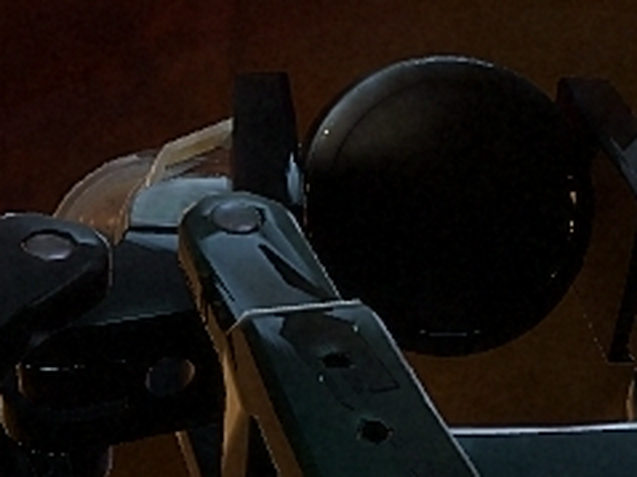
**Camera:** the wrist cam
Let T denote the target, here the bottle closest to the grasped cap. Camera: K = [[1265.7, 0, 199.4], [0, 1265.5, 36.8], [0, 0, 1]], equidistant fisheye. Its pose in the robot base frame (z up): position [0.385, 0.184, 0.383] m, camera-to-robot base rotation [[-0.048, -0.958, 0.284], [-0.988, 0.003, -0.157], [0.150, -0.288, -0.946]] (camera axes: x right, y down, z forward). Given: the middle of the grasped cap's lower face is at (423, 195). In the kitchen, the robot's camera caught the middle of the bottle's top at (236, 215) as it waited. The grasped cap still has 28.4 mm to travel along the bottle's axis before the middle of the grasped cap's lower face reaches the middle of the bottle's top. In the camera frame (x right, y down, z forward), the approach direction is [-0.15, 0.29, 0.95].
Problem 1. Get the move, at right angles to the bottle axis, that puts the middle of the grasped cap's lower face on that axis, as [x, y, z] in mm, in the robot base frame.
[2.5, 19.3, 0.0]

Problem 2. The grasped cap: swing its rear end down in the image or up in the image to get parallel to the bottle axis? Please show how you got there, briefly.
Leading end at (423, 195)
10 mm back along its center line: (439, 202)
If it were straight, that would be at (449, 181)
The difference has a component of 20.5 px down in the image
At about 8.1 px/mm, that's 20.5 / 8.1 = 2.5 mm
Its rear end leans asin(2.5 / 10) = 14° that way, so its leading end points up in the image
=> up

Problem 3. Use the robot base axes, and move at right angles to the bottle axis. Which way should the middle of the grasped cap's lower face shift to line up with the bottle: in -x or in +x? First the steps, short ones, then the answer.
Move right ≈ -19.4 mm, along [-0.05, -1.00, 0.00]
Move down in the image ≈ -1.5 mm, along [-1.00, 0.05, 0.00]
x: -19.4 × -0.05 + -1.5 × -1.0 = 2.5 mm
=> +x

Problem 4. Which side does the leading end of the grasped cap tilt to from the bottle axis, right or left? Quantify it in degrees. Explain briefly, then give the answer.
Leading end at (423, 195)
10 mm back along its center line: (439, 202)
If it were straight, that would be at (449, 181)
The difference has a component of 9.6 px left
At about 7.72 px/mm, that's 9.6 / 7.72 = 1.2 mm
Its rear end leans asin(1.2 / 10) = 7° that way, so its leading end points right
=> right, 7 degrees

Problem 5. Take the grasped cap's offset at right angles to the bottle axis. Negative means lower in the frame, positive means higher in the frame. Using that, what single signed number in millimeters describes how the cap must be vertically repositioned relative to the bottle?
+1.5 mm

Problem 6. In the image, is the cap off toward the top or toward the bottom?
Bottom

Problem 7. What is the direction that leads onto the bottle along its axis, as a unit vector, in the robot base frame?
[0.00, 0.00, -1.00]

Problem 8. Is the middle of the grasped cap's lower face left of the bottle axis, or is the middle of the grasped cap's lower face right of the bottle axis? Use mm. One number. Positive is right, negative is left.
19.4

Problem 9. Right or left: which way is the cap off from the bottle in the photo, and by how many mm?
Right, 19.4 mm
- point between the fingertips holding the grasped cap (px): (414, 139)
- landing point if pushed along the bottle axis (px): (363, 227)
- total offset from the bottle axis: 19.5 mm
